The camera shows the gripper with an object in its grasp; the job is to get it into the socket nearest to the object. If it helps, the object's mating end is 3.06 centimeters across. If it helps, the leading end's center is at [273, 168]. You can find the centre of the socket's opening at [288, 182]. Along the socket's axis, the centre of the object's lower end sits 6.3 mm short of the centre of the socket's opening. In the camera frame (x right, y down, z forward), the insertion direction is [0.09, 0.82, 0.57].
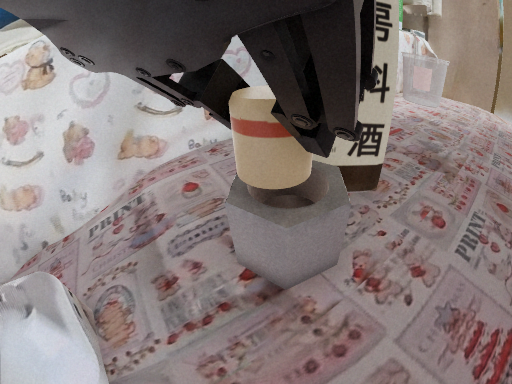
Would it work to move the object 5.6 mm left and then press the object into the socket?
Not yet. That move goes the wrong way. Move the object 5.6 mm right. Then push it straight in.
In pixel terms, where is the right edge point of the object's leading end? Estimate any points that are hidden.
[311, 168]
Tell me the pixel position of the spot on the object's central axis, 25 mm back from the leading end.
[272, 107]
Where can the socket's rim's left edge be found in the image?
[247, 183]
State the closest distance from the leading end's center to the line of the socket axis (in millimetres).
5.7 mm
